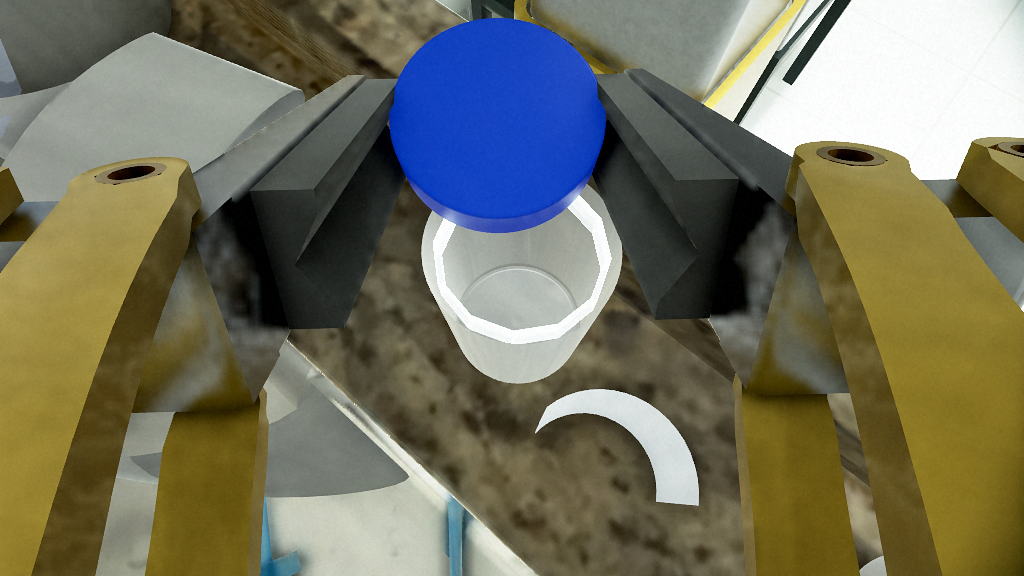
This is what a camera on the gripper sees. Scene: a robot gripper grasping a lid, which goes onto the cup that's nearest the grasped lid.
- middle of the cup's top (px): [521, 250]
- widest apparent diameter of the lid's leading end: 201 px
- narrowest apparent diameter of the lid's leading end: 187 px
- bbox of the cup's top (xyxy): [434, 174, 610, 335]
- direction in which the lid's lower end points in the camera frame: [-0.01, 0.18, 0.98]
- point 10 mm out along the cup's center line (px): [522, 229]
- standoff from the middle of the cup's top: 6 mm
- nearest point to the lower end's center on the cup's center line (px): [522, 237]
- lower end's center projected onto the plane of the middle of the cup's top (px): [498, 153]

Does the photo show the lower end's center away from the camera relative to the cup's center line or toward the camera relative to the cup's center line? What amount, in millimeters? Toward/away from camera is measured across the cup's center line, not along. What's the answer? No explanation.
away, 25 mm

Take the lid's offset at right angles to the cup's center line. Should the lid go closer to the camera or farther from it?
Closer

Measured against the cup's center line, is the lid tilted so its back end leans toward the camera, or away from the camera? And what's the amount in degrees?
toward, 10°

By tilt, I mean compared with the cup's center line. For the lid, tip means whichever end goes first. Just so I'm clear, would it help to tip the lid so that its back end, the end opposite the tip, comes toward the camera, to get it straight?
No
